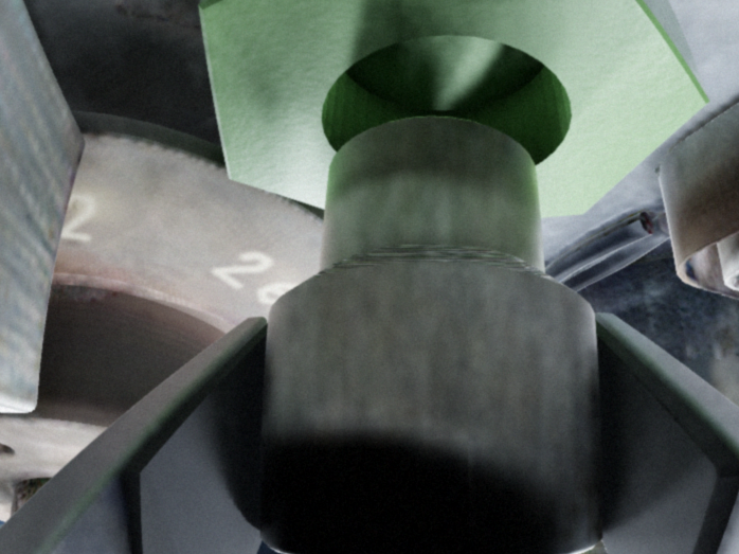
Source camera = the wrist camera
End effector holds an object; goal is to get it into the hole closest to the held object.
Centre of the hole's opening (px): (446, 125)
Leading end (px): (432, 178)
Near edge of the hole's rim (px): (446, 35)
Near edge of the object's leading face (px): (429, 112)
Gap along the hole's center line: 4.9 mm
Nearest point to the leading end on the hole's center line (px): (447, 147)
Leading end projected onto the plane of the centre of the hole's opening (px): (432, 157)

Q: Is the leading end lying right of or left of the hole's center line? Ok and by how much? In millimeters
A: Left, 2.8 mm

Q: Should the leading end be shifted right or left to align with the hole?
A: Right

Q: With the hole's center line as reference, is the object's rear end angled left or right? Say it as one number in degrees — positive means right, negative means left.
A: -1.1

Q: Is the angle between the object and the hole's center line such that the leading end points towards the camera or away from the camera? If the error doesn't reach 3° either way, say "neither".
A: neither

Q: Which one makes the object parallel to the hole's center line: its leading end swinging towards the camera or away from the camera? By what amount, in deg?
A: Towards, 0.5°

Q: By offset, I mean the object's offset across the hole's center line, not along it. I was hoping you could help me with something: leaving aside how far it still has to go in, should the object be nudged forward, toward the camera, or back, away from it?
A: forward

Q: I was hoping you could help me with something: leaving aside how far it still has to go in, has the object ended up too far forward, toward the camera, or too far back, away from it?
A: back
